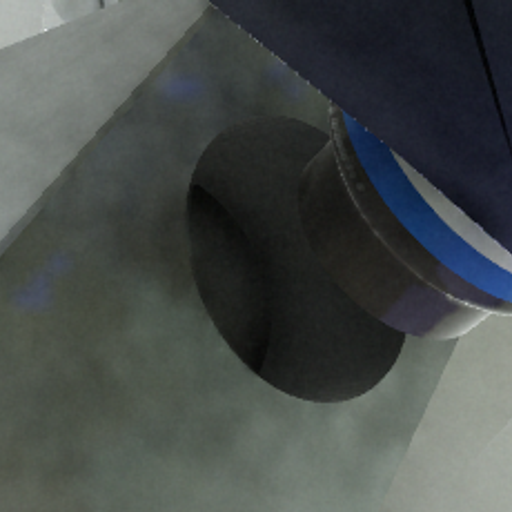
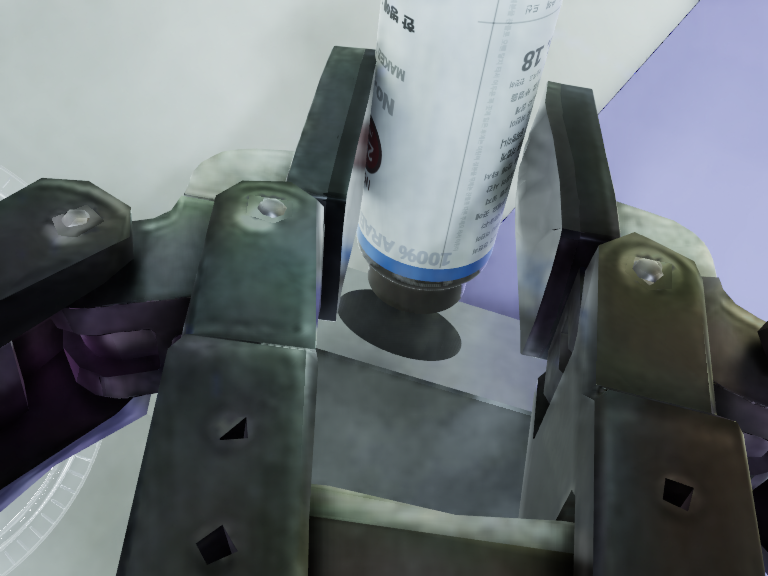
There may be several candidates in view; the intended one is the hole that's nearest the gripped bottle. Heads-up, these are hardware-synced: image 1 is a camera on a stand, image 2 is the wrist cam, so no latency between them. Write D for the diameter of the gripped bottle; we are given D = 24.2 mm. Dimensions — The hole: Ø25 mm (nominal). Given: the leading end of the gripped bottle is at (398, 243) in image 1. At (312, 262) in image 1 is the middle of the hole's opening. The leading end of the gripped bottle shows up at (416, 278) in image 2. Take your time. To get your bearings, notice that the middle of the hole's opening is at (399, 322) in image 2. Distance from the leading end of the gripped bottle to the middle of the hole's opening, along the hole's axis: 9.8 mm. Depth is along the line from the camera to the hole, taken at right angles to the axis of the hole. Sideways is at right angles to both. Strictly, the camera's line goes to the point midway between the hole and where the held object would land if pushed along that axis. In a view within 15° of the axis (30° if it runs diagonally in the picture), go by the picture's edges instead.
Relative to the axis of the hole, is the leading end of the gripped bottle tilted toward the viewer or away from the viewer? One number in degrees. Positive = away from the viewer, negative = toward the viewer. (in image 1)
2

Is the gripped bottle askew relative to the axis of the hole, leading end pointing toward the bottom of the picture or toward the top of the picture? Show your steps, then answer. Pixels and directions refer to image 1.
Leading end at (398, 243)
10 mm back along its center line: (472, 178)
If it were straight, that would be at (495, 223)
The difference has a component of 49.4 px toward the top of the picture
At about 13.15 px/mm, that's 49.4 / 13.15 = 3.8 mm
Its rear end leans asin(3.8 / 10) = 22° that way, so its leading end points toward the bottom of the picture
Answer: Down

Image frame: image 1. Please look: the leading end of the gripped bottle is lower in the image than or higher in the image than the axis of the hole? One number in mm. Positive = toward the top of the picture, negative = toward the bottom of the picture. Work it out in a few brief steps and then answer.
Leading end at (398, 243), hole at (312, 262)
Gap along the axis ≈ 9.8 mm
Pushed straight in, it lands at (312, 261)
Its miss has a component of 0.4 px toward the top of the picture
Scale that way ≈ 11.81 px/mm
Offset = 0.4 / 11.81 = 0.0 mm
Answer: 0.0
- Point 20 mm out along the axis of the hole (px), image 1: (497, 223)
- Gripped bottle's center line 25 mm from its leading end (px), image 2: (437, 167)
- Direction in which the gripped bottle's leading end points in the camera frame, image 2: [-0.11, 0.71, 0.70]
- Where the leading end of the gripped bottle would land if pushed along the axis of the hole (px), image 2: (399, 322)
